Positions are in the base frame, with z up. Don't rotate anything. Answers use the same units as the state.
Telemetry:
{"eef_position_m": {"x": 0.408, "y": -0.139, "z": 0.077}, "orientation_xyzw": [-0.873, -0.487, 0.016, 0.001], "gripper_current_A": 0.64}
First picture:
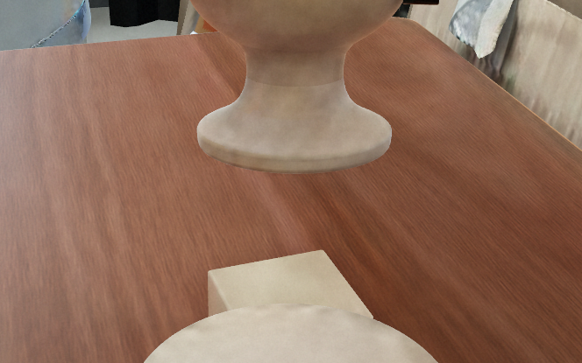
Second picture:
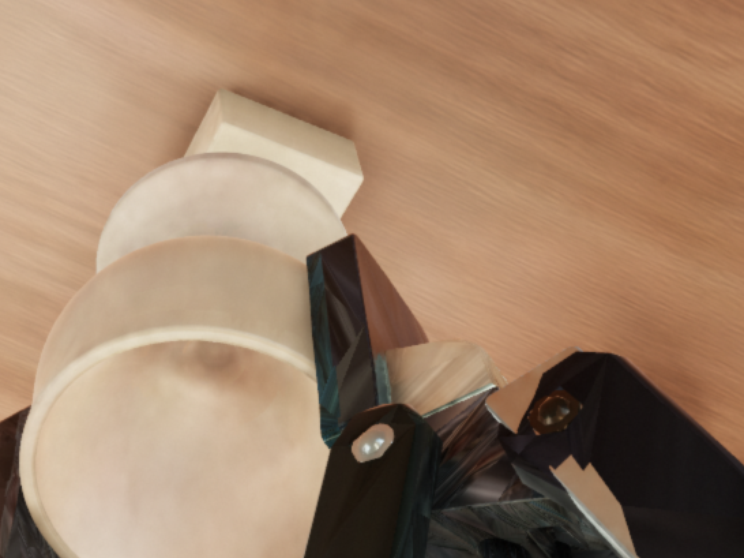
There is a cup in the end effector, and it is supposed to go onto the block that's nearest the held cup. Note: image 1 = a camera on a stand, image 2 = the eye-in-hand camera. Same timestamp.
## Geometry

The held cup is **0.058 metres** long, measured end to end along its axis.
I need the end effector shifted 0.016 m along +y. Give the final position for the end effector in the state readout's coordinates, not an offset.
{"x": 0.408, "y": -0.123, "z": 0.077}
